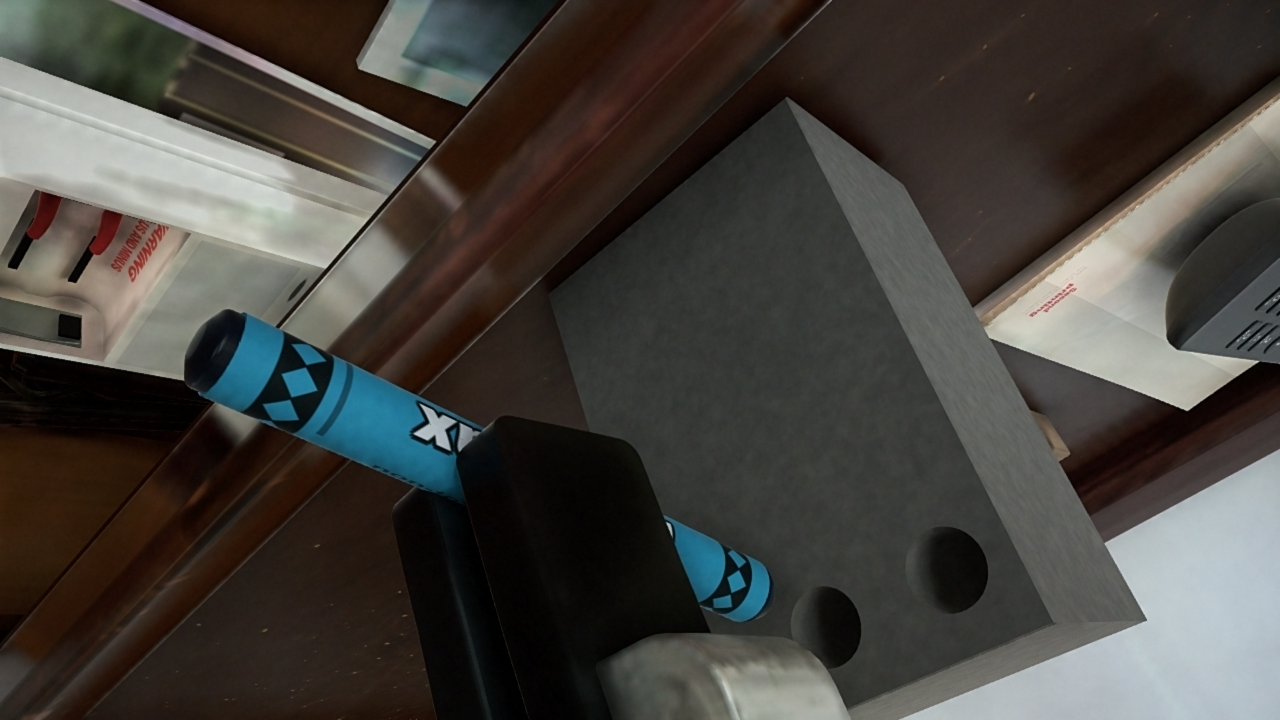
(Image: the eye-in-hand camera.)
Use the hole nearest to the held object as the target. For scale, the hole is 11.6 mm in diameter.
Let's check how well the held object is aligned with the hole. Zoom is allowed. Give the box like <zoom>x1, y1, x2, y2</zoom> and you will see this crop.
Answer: <zoom>630, 430, 920, 720</zoom>
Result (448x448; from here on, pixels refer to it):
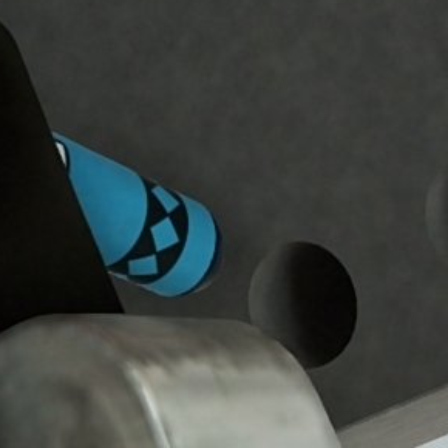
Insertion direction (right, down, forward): [0.64, 0.19, 0.74]
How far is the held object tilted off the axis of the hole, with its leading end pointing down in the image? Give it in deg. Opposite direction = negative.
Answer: 15.9
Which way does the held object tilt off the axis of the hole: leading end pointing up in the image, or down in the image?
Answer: Down
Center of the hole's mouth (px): (301, 304)
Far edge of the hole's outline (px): (248, 303)
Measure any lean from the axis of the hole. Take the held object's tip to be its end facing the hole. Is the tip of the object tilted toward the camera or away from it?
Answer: toward
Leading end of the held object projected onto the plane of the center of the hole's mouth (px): (303, 259)
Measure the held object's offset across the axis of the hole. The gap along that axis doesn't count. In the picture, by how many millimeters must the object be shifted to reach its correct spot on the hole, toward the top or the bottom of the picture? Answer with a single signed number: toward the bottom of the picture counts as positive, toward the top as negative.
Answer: +4.1 mm
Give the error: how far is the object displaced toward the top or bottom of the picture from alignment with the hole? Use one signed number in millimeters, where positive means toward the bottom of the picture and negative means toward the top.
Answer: -4.1 mm
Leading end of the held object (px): (200, 257)
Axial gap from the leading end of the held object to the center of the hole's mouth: 17.8 mm
